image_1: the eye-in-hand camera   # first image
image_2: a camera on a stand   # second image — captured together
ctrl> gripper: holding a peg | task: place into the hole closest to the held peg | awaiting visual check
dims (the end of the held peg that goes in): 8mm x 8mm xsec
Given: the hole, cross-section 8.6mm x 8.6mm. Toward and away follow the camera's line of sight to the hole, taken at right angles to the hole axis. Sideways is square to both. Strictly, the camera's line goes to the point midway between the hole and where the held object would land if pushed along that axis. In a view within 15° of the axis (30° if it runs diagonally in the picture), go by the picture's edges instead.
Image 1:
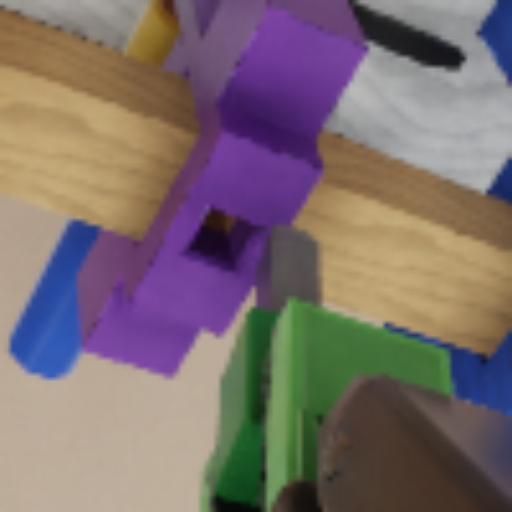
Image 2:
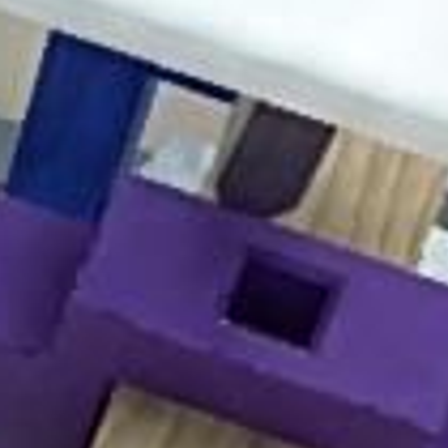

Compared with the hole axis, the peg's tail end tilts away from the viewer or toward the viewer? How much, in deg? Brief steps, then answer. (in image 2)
If it were straight, the peg would be seen about 43° from end-on
It's seen about 35° from end-on
Its tail end leans 43 - 35 = 8° toward the viewer, so its leading end points away from the viewer
Answer: 8 deg toward

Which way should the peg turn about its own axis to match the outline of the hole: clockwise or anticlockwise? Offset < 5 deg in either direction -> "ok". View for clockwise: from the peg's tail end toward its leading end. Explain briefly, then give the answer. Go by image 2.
Across its leading end, its midline runs from (216, 185) to (278, 200)
Matched to the hole, that would run from (218, 181) to (276, 205)
So it's rolled about 11° anticlockwise
Answer: Clockwise

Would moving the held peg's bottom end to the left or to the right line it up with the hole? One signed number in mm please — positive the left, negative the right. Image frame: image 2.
-6.0

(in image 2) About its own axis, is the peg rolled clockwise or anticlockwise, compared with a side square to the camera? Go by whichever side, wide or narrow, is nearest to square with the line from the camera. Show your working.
Across its leading end, its midline runs from (216, 185) to (278, 200)
Square to the camera, that would run from (218, 179) to (276, 206)
So it's rolled about 14° anticlockwise
Answer: Anticlockwise

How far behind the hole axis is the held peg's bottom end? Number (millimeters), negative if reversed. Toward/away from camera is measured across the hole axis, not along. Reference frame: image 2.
+8.0

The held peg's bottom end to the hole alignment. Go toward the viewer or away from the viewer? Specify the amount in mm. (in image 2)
8.0 mm toward

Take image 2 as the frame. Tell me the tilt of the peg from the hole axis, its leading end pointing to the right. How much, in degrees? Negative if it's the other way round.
-4
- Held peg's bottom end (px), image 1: (287, 238)
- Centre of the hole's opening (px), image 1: (223, 240)
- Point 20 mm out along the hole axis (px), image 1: (239, 318)
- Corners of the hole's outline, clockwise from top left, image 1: (209, 208), (262, 226), (235, 270), (184, 253)
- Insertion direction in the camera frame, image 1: [-0.15, -0.60, 0.79]
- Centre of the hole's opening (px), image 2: (278, 297)
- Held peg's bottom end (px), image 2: (247, 193)
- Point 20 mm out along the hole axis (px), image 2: (330, 155)
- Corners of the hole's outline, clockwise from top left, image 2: (244, 246), (339, 280), (312, 349), (216, 315)
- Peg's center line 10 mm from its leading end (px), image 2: (276, 136)
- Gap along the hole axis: 3.6 mm
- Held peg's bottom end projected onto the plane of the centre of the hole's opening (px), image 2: (238, 218)
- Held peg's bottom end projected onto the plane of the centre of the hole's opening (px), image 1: (284, 225)

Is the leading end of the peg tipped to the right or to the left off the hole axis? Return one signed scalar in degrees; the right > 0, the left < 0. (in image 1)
+9

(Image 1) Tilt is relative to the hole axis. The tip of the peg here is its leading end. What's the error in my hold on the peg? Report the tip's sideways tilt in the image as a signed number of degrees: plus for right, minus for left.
9°

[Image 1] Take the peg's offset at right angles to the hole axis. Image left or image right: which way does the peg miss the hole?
Image right
